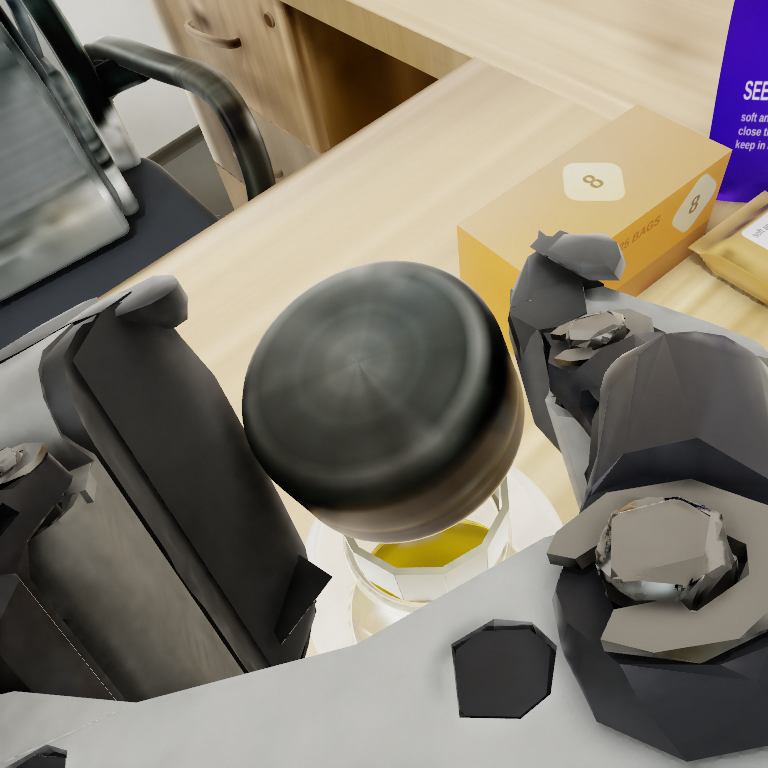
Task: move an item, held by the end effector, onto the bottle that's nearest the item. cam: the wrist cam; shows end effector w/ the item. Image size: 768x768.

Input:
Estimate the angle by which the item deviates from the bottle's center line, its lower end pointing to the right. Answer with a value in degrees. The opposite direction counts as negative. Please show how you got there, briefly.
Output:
Lower end at (400, 422)
10 mm back along its center line: (380, 394)
If it were straight, that would be at (392, 389)
The difference has a component of 13.1 px to the left
At about 6.45 px/mm, that's 13.1 / 6.45 = 2.0 mm
Its top leans asin(2.0 / 10) = 12° that way, so its lower end points to the right
Answer: 12

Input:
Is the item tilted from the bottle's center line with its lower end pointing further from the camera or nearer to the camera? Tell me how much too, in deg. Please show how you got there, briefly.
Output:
Lower end at (400, 422)
10 mm back along its center line: (380, 394)
If it were straight, that would be at (392, 389)
The difference has a component of 1.2 px nearer to the camera
At about 5.32 px/mm, that's 1.2 / 5.32 = 0.2 mm
Its top leans asin(0.2 / 10) = 1° that way, so its lower end points further from the camera
Answer: Further, 1°

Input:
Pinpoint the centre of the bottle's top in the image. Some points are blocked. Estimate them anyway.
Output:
(419, 488)

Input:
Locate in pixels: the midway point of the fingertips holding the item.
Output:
(383, 359)

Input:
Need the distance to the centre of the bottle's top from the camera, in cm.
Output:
13.5 cm

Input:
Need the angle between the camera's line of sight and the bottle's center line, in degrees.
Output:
26°

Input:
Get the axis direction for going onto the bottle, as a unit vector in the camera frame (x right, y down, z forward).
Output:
[0.14, 0.56, 0.82]

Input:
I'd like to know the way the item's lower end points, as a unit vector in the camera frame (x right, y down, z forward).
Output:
[0.33, 0.49, 0.81]

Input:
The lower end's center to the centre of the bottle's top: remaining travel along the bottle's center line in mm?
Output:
26.1 mm

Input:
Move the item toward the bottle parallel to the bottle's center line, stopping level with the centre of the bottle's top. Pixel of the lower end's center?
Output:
(416, 489)
